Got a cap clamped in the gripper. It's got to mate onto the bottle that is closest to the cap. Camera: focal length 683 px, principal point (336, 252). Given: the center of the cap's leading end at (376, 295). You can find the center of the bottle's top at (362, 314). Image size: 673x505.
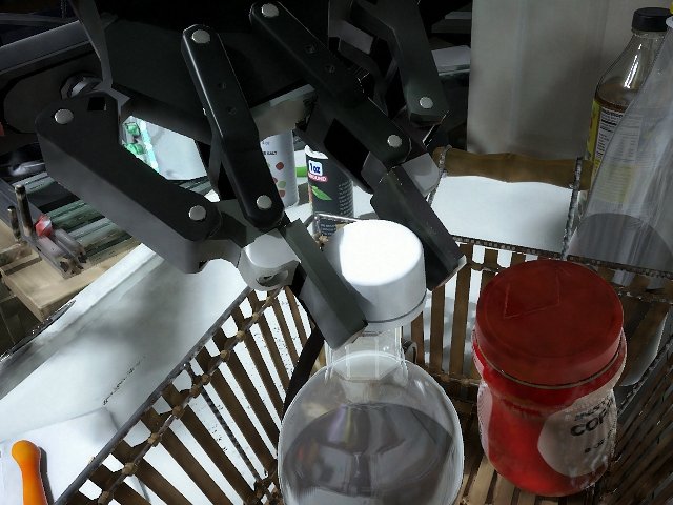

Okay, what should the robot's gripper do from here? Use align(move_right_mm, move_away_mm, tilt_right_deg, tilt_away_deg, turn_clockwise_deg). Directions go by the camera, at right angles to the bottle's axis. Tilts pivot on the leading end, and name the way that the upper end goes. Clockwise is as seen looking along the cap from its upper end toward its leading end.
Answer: align(-4.9, -0.8, 2, 8, 0)
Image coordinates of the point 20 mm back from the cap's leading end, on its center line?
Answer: (373, 248)
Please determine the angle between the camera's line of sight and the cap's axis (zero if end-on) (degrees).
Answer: 46°
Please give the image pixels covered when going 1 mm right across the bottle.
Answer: 3.1
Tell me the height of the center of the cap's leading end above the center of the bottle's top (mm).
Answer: 7 mm
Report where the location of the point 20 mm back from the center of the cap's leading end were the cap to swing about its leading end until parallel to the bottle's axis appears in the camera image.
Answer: (375, 243)
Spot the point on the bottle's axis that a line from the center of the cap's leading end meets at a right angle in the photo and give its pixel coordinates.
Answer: (361, 298)
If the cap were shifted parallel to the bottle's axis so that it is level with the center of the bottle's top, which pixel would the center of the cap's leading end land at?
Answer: (377, 312)
